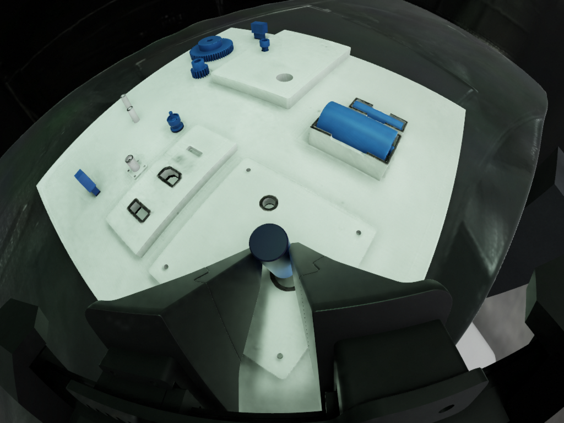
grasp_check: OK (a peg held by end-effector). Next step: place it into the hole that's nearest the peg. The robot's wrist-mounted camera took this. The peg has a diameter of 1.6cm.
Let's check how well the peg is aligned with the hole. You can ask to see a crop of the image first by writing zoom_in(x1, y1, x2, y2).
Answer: zoom_in(240, 230, 340, 330)
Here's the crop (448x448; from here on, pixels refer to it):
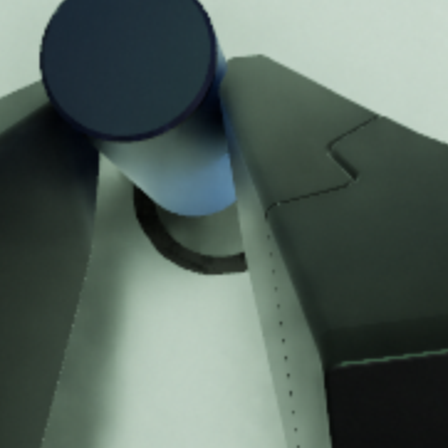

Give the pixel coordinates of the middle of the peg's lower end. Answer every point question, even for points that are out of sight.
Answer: (196, 156)

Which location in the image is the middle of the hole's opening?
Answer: (219, 193)

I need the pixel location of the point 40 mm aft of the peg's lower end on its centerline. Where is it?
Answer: (143, 79)

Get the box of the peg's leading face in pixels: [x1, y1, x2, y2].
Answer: [135, 96, 257, 216]

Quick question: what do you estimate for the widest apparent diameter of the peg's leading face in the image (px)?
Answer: 123 px

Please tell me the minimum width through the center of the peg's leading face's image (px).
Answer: 118 px

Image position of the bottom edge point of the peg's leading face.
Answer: (196, 216)

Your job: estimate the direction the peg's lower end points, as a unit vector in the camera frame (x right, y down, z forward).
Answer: [0.13, 0.39, 0.91]

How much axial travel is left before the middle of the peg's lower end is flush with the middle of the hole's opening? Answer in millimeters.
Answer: Can't tell exactly when looking along the axis: about 0 to 11 mm. A look from the side would help.

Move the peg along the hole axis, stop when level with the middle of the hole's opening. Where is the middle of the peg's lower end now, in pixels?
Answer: (196, 164)

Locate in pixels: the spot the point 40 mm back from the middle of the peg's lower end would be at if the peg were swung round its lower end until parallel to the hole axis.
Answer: (188, 48)

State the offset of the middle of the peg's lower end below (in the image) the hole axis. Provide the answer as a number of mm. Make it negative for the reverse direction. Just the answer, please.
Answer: -4

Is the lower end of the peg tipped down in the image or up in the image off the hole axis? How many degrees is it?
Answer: up, 4°

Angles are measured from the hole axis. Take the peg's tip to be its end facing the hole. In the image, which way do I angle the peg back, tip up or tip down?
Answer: Tip down

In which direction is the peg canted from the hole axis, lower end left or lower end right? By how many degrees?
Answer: right, 6°

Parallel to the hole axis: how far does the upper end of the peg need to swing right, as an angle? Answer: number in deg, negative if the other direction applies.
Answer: 6

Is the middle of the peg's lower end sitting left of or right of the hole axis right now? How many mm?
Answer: left, 3 mm

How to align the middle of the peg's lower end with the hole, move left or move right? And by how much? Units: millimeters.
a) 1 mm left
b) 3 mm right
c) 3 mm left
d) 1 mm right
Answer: b
